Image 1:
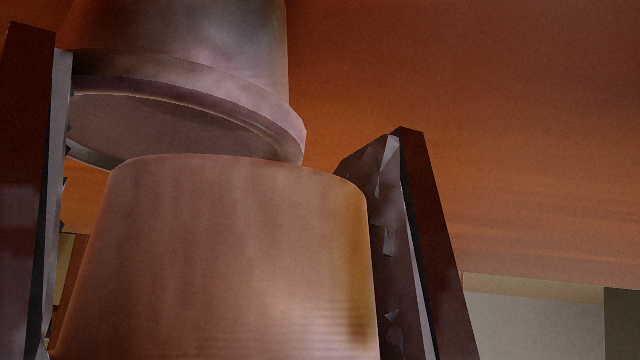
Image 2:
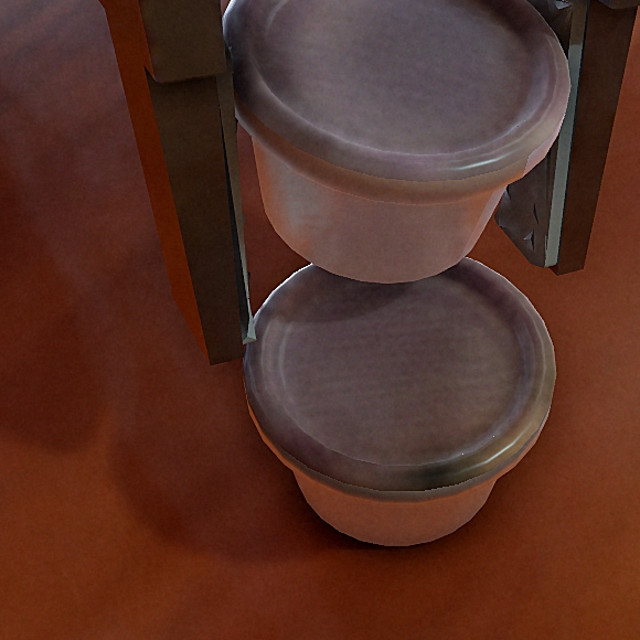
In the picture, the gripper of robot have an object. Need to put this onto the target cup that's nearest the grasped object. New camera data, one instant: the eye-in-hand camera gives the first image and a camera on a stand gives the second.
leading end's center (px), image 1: [241, 182]
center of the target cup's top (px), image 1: [161, 147]
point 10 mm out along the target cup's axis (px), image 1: [148, 214]
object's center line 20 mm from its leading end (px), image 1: [223, 353]
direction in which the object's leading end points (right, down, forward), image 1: [0.08, -0.98, 0.20]
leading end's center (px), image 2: [374, 200]
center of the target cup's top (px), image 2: [400, 352]
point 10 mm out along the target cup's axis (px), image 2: [403, 302]
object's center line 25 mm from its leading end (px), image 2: [399, 51]
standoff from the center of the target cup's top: 8.2 mm
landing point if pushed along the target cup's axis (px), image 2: [374, 243]
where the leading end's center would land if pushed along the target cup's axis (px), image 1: [250, 120]

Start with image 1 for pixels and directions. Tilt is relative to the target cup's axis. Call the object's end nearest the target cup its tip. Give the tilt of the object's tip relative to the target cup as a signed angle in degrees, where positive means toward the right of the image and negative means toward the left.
-3°

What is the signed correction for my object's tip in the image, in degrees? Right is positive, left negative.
3°

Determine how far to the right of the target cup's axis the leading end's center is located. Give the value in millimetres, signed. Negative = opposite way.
10.9

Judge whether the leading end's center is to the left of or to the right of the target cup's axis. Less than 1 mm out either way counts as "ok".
right

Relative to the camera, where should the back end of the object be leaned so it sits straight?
Toward the camera

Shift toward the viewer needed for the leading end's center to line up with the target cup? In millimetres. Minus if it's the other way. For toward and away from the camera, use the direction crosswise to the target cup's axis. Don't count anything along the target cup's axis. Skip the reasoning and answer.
-16.6

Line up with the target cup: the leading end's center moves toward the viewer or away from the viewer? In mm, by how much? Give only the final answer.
away, 16.6 mm

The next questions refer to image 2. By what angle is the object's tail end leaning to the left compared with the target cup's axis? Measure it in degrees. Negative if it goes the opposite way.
-6

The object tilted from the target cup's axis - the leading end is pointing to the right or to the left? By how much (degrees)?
left, 6°
